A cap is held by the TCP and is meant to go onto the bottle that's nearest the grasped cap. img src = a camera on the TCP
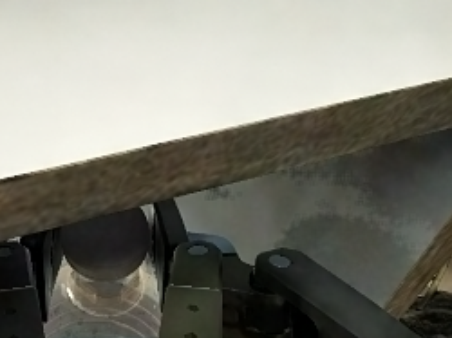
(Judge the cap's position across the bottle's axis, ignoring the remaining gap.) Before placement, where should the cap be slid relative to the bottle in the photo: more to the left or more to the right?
It should be slid more to the right.

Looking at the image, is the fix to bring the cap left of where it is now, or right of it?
The fix is to bring it right.

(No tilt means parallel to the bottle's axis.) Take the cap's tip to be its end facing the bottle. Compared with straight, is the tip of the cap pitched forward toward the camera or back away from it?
The tip is pitched back away from the camera.

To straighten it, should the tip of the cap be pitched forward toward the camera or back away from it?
The tip should be pitched forward toward the camera.

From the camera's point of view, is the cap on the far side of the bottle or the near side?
The far side
